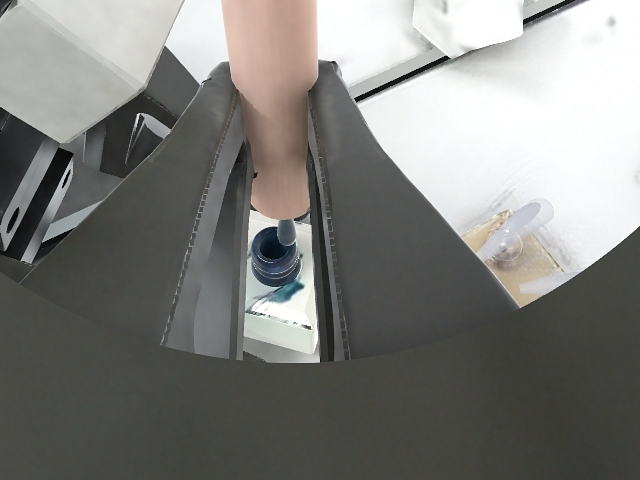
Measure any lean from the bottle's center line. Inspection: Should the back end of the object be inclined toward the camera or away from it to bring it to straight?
The back end should be inclined 2° toward the camera.
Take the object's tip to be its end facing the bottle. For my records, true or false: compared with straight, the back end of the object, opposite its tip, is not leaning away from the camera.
False
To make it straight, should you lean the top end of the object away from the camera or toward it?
toward
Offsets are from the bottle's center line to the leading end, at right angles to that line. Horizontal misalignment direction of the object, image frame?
right
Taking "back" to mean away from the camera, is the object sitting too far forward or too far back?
too far forward
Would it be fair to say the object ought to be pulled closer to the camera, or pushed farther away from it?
pushed
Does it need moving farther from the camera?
Yes.
